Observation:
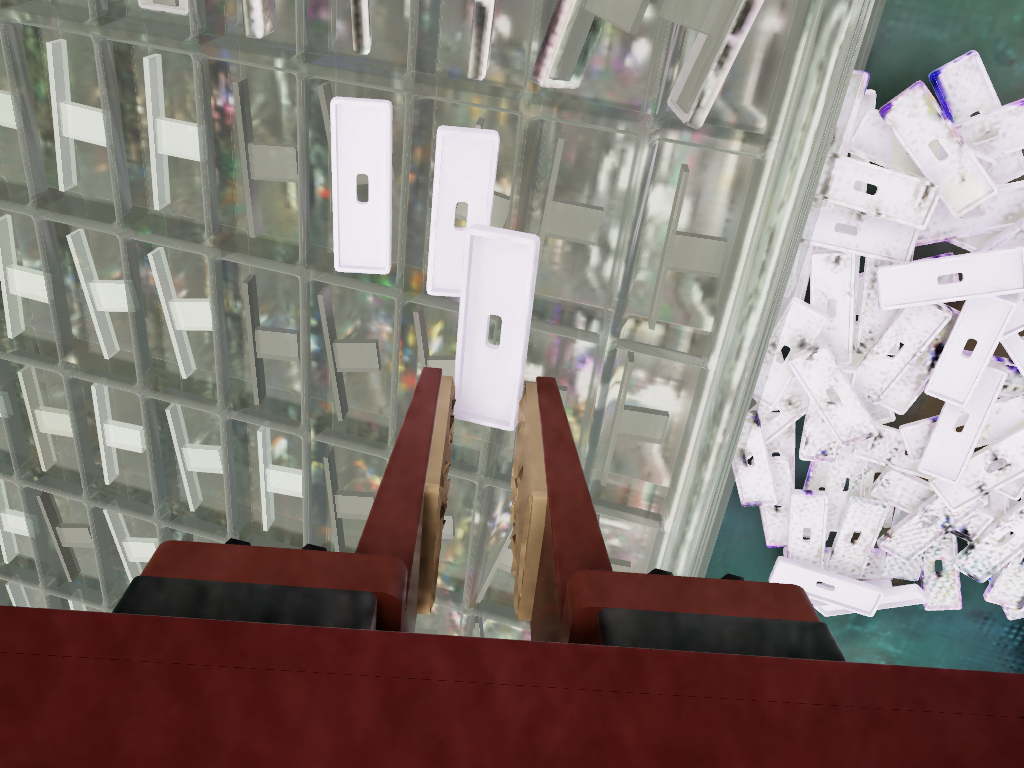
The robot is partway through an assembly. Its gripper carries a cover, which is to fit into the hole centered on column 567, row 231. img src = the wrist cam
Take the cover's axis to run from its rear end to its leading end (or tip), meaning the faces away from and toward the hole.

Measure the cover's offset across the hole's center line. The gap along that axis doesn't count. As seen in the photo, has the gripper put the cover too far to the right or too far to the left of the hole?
It has put it too far to the left.
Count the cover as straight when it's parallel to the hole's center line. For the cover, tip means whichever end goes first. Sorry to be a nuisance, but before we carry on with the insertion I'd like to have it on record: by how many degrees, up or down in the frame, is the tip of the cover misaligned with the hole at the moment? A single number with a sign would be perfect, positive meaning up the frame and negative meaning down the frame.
-1.6°
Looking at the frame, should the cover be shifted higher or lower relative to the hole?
Higher
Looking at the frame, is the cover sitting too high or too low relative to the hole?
Too low
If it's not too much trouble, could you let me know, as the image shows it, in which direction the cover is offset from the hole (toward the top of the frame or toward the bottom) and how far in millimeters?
Toward the bottom of the frame, 7.6 mm
